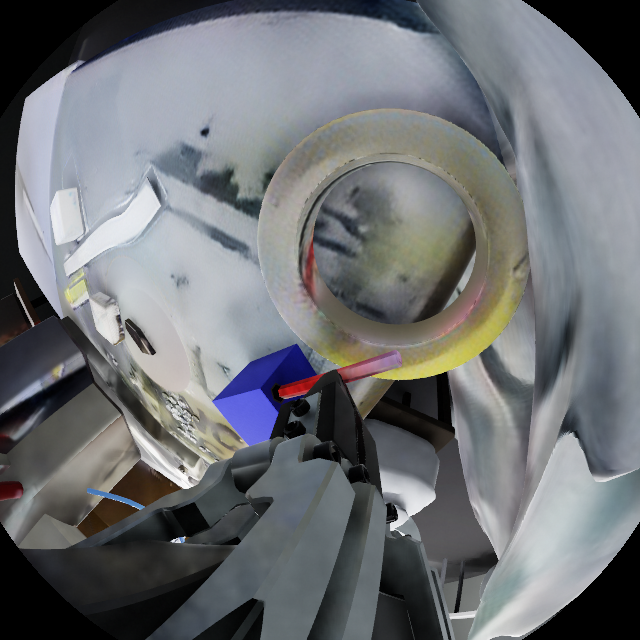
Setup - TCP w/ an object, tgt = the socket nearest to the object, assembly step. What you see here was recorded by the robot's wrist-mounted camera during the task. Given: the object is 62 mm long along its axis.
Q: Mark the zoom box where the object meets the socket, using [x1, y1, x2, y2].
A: [260, 340, 360, 440]
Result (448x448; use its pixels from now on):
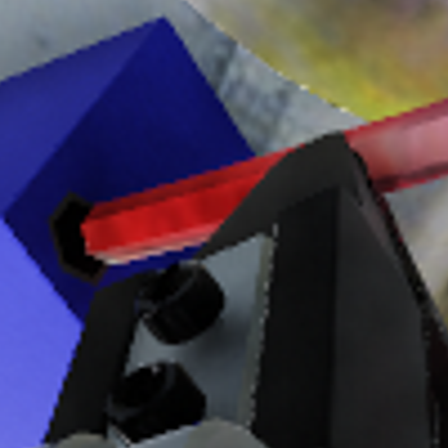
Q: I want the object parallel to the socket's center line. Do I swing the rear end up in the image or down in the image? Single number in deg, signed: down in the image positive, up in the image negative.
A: 0.1
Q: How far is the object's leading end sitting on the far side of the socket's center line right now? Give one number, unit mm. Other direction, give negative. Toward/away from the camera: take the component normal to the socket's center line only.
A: 2.4
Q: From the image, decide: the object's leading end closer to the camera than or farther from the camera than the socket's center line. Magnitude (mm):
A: 2.4 mm farther
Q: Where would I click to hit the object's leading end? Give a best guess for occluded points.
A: (99, 235)
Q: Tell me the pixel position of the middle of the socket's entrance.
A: (82, 238)
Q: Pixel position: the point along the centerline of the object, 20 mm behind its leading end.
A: (238, 198)
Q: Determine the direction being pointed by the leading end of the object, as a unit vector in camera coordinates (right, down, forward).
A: [-0.80, 0.35, 0.48]
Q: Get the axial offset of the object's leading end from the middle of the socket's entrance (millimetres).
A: 0.3
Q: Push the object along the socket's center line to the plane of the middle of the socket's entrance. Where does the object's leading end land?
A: (97, 236)
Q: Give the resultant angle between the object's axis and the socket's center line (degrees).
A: 0.2
